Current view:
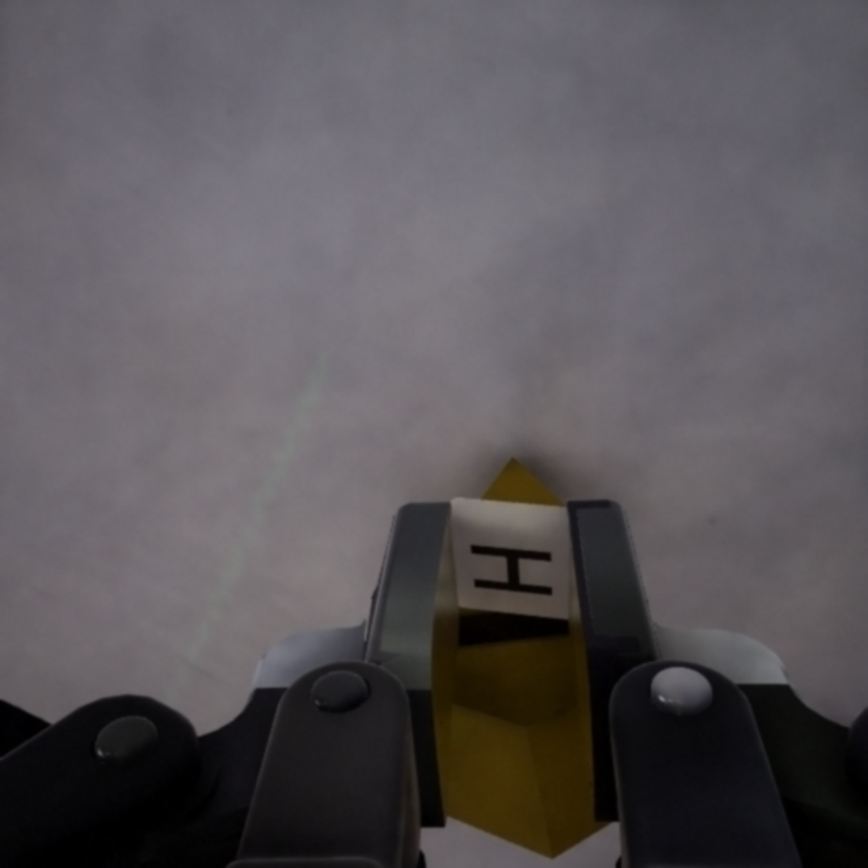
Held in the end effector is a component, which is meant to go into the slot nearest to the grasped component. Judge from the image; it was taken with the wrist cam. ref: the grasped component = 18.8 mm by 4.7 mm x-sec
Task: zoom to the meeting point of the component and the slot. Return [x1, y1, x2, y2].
[380, 420, 640, 680]
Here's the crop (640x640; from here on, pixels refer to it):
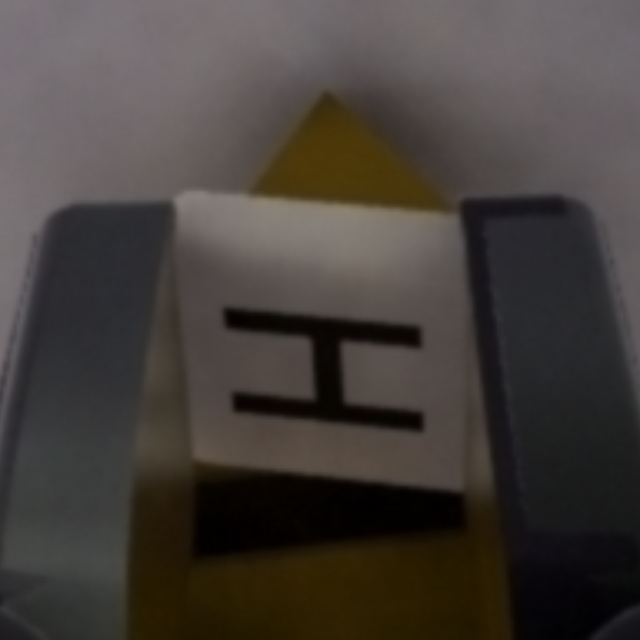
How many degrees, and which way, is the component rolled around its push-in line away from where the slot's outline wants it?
11° clockwise.
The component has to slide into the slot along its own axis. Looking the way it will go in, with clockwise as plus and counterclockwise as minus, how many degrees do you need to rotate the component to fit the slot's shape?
-11°
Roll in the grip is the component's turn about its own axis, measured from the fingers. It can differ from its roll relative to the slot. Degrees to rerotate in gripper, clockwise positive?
-10°
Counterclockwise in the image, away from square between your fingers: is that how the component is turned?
No
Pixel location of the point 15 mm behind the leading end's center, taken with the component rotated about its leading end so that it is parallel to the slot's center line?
(302, 244)
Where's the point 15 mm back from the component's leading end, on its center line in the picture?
(332, 277)
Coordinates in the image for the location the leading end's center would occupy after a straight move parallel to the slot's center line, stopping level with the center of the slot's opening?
(351, 506)
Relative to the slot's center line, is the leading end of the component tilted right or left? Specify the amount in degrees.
Left, 5 deg
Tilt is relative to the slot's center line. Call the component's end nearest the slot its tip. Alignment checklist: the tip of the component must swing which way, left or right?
right
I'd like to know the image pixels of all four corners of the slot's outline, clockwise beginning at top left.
(179, 485), (516, 445), (528, 520), (176, 560)
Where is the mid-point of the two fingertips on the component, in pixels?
(328, 322)
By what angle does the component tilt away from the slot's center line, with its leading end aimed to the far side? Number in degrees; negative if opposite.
13
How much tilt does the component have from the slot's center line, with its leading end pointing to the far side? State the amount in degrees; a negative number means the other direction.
13
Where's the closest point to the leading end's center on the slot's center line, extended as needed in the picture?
(338, 449)
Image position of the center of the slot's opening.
(348, 502)
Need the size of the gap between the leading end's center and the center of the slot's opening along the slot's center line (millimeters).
4.0 mm
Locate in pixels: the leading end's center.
(341, 453)
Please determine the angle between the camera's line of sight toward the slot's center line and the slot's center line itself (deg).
51 deg
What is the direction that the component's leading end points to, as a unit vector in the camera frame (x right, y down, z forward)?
[0.09, 0.77, 0.64]
